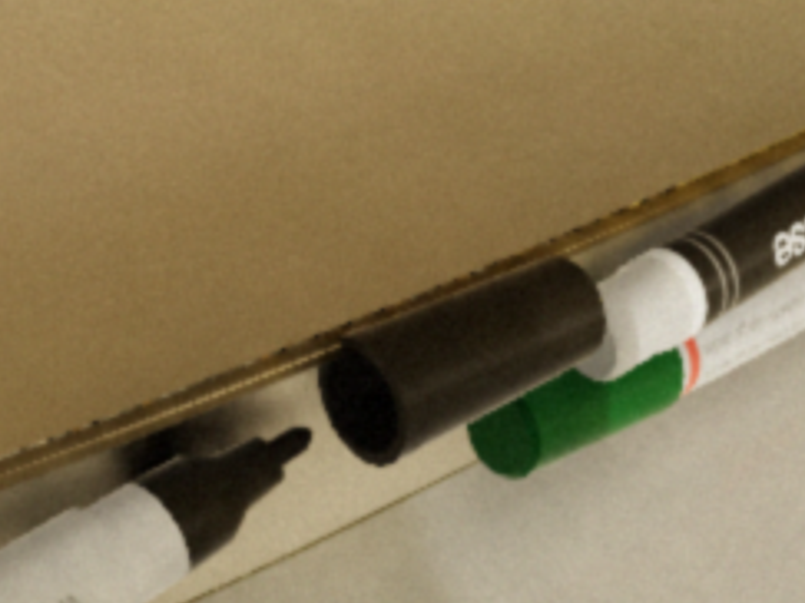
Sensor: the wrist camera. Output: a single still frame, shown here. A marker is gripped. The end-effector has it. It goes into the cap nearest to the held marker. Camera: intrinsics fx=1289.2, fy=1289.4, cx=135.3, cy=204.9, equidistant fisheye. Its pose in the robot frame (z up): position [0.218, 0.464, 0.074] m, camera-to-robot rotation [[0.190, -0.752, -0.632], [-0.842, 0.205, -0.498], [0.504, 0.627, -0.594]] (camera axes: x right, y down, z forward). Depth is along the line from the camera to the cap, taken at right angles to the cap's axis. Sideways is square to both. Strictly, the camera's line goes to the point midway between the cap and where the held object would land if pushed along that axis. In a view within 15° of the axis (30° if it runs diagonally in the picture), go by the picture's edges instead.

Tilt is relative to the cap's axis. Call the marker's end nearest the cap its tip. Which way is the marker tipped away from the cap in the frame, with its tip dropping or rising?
rising

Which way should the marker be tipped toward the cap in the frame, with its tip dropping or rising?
dropping

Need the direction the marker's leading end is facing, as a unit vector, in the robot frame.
[0.11, -0.98, -0.14]

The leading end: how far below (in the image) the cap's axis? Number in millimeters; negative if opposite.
0.9

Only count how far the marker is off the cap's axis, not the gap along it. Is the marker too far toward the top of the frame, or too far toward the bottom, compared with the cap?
Too far toward the bottom

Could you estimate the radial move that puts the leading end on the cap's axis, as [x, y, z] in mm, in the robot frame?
[11.6, 0.9, 5.2]

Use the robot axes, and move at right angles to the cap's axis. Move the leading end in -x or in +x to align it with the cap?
+x

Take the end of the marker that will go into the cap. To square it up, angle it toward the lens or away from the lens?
Toward the lens

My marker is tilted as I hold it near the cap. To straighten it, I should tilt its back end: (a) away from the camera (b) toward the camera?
a

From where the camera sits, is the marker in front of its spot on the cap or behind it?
behind

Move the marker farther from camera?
No

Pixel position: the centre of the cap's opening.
[360, 401]

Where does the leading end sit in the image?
[308, 432]

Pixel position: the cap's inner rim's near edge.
[389, 388]

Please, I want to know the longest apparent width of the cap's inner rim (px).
112 px

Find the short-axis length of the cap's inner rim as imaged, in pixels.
61 px

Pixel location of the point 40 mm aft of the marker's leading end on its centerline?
[70, 583]

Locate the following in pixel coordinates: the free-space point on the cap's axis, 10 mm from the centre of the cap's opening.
[298, 429]

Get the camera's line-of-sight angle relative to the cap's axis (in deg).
57°

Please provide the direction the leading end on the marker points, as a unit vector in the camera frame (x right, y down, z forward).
[0.78, -0.37, 0.50]

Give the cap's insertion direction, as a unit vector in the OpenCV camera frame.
[0.85, -0.26, 0.45]

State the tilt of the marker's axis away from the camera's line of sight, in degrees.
58°

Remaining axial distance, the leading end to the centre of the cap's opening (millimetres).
1.3 mm

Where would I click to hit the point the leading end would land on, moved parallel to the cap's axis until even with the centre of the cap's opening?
[316, 428]

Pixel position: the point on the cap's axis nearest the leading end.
[352, 405]
